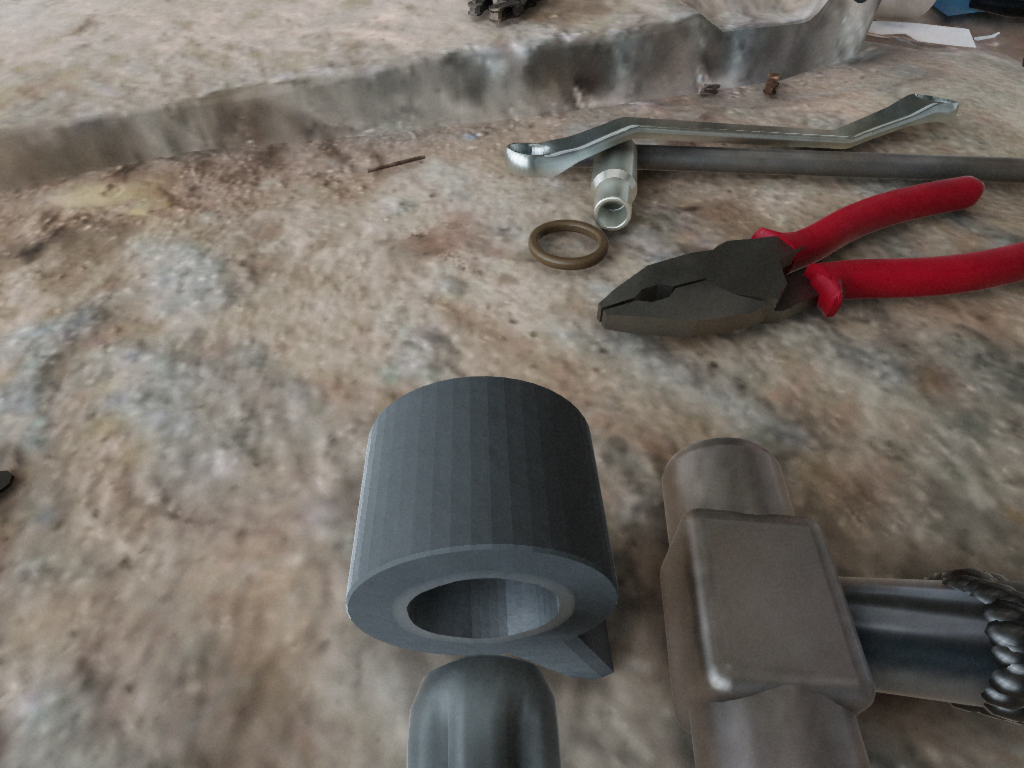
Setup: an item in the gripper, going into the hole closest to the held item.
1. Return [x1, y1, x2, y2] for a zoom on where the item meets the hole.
[350, 448, 670, 768]
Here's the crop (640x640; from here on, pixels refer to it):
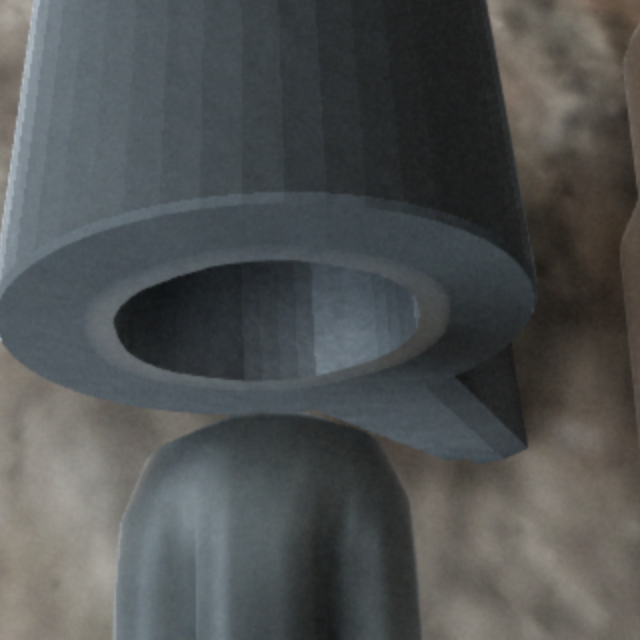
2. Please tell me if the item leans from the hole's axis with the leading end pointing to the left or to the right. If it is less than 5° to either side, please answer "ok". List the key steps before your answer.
Leading end at (264, 434)
10 mm back along its center line: (269, 584)
If it were straight, that would be at (266, 585)
The difference has a component of 2.7 px to the right
At about 14.26 px/mm, that's 2.7 / 14.26 = 0.2 mm
Its back end leans asin(0.2 / 10) = 1° that way, so its leading end points to the left
=> ok
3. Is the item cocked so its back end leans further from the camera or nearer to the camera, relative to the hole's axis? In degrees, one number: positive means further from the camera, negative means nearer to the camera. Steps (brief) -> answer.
If it were straight, the item would be seen about 73° from end-on
It's seen about 72° from end-on
Its back end leans 73 - 72 = 1° nearer to the camera, so its leading end points further from the camera
=> -1
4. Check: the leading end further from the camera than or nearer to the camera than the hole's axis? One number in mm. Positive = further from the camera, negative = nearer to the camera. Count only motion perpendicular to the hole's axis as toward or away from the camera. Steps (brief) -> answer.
Leading end at (264, 434), hole at (268, 326)
Gap along the axis ≈ 9.2 mm
Pushed straight in, it lands at (262, 314)
Its miss has a component of 12.3 px nearer to the camera
Scale that way ≈ 4.74 px/mm
Offset = 12.3 / 4.74 = 2.6 mm
=> -2.6
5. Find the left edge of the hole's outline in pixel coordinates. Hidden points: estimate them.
(112, 332)
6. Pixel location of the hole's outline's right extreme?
(421, 320)
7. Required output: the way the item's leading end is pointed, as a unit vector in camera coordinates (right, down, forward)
[-0.07, -0.72, 0.69]
